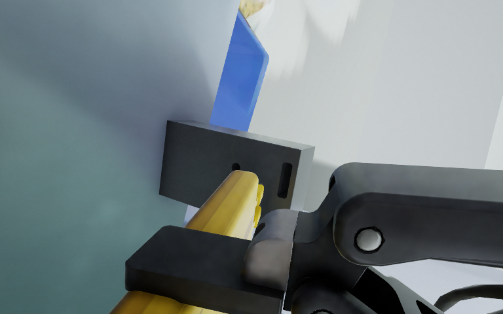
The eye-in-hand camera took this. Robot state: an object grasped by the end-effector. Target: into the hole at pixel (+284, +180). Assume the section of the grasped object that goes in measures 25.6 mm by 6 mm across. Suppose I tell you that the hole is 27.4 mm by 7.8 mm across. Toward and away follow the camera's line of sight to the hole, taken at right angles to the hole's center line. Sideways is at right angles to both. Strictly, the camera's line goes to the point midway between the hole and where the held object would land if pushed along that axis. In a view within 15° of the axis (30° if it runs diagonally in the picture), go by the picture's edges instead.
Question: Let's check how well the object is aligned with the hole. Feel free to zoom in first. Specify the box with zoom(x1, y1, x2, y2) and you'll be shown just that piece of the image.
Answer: zoom(150, 120, 330, 300)
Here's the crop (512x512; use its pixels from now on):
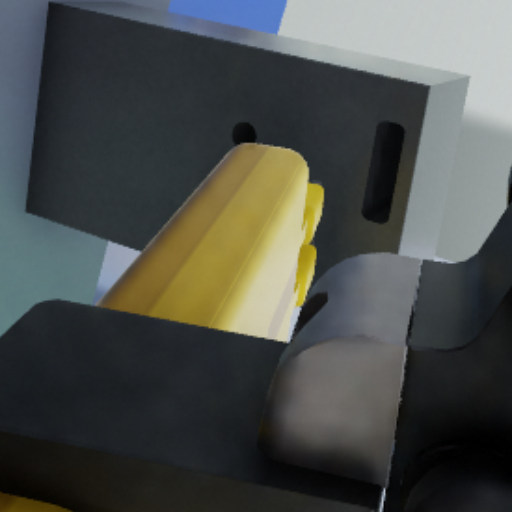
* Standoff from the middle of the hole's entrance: 11.5 mm
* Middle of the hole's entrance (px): [382, 172]
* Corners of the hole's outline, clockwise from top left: [378, 118], [406, 125], [387, 226], [360, 218]
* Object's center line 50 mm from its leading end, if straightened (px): [214, 271]
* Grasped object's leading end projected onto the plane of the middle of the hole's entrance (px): [329, 212]
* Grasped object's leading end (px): [312, 221]
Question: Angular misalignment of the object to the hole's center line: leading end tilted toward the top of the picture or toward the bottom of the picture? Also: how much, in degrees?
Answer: Up, 13°
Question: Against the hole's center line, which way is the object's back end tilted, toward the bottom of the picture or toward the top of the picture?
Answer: Down
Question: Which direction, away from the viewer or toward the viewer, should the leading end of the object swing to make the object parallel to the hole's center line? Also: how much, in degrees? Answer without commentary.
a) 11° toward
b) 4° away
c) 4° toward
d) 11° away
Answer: a
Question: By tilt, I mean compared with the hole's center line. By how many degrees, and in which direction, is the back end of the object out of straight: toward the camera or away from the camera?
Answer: 11°, toward the camera
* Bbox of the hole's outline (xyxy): [360, 118, 406, 226]
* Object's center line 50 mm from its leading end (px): [278, 302]
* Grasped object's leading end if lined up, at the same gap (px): [367, 180]
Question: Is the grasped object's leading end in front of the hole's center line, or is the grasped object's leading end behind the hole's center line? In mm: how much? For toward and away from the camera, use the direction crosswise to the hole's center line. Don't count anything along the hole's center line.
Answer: Behind, 19.1 mm
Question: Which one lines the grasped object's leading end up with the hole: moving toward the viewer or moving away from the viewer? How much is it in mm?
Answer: Toward, 19.1 mm
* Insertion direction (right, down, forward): [0.44, -0.09, 0.90]
